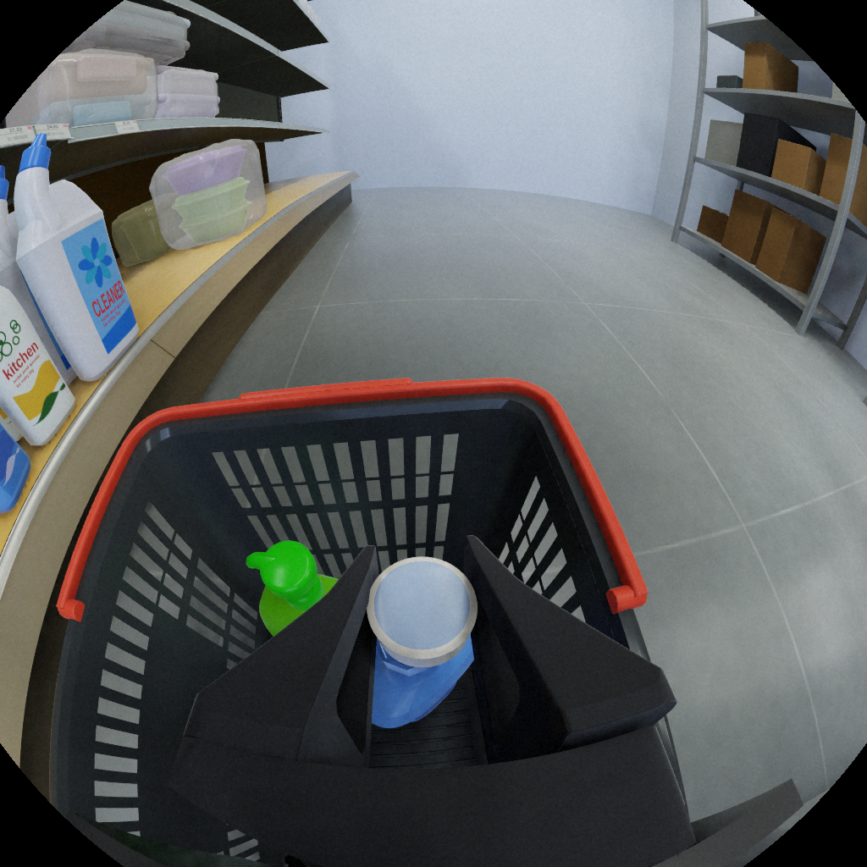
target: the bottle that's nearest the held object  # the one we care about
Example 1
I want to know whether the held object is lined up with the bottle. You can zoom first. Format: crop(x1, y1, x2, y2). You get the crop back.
crop(330, 530, 510, 710)
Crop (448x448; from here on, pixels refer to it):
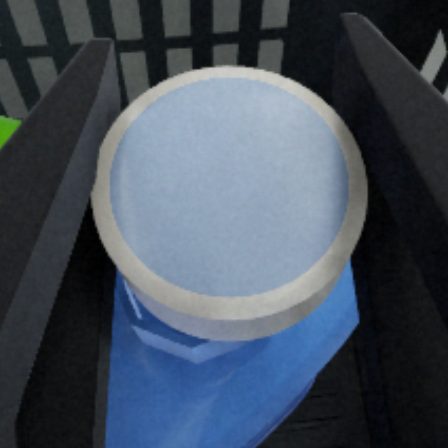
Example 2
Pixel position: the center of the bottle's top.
[190, 269]
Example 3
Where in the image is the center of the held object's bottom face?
[231, 231]
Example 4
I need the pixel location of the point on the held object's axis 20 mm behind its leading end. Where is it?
[229, 187]
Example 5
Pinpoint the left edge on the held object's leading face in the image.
[114, 227]
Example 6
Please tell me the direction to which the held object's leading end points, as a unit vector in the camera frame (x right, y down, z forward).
[-0.01, 0.69, 0.72]
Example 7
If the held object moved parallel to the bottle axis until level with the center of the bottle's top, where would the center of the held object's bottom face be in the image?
[233, 267]
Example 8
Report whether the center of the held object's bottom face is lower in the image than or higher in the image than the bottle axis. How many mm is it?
higher, 0.5 mm
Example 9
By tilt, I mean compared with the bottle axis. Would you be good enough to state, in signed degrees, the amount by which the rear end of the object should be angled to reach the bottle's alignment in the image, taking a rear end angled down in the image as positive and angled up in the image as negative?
-2°
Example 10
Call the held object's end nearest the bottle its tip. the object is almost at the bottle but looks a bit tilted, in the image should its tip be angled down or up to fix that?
its tip should be angled down.
